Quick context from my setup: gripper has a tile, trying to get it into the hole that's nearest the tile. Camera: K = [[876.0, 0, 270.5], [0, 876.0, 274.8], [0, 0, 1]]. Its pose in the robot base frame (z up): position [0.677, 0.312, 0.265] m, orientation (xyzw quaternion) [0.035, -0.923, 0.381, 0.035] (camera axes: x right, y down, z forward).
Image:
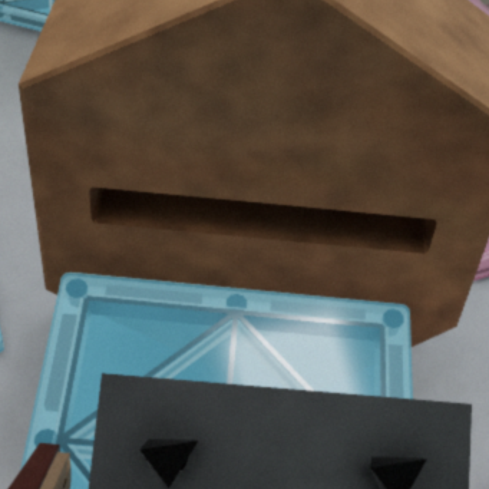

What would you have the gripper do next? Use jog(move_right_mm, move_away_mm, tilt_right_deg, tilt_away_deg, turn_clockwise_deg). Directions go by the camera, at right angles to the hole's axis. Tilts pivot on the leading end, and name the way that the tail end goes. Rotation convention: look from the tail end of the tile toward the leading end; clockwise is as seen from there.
jog(4.4, -2.8, 0, -13, -1)
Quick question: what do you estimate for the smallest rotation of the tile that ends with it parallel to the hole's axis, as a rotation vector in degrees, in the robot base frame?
[13, 0, 0]
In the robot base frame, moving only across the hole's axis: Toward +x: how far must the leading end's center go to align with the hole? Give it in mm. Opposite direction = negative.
-4
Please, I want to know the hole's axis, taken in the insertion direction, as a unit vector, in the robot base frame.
[0.00, -1.00, 0.00]
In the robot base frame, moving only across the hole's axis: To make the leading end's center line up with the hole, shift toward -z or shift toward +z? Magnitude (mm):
3 mm +z
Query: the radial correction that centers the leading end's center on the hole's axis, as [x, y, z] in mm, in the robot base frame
[-4.3, 0.0, 2.9]
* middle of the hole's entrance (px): (262, 221)
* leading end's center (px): (237, 293)
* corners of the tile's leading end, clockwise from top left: (65, 270), (407, 303), (401, 316), (68, 284)
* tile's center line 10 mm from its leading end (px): (233, 334)
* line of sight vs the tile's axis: 60°
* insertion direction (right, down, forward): [0.04, -0.71, 0.71]
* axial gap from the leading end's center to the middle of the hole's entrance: 21 mm
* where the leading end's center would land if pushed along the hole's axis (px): (243, 228)
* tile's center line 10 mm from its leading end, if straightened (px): (234, 328)
